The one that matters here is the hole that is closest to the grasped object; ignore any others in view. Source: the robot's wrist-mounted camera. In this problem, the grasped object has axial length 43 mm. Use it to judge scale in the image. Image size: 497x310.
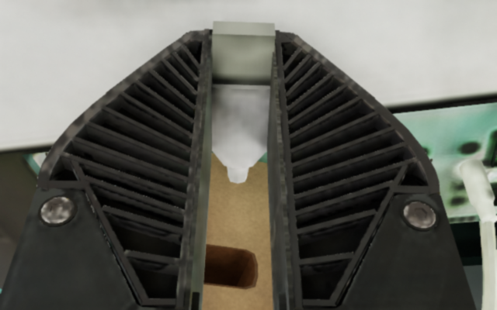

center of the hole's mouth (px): (221, 265)
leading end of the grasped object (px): (237, 176)
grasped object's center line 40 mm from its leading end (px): (243, 41)
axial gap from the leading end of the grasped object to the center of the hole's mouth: 0.024 m
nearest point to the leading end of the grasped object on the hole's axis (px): (242, 214)
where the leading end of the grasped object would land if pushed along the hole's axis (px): (217, 229)
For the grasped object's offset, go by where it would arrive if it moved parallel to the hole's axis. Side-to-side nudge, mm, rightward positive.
5 mm
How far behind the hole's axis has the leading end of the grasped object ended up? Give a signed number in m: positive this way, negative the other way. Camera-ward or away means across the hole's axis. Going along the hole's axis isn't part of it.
+0.011
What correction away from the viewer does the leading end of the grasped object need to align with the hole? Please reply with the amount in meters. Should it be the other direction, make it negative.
-0.011
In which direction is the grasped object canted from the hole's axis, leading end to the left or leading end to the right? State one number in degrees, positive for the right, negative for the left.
+12
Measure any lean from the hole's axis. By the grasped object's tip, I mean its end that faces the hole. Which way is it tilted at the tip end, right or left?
right
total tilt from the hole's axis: 12°
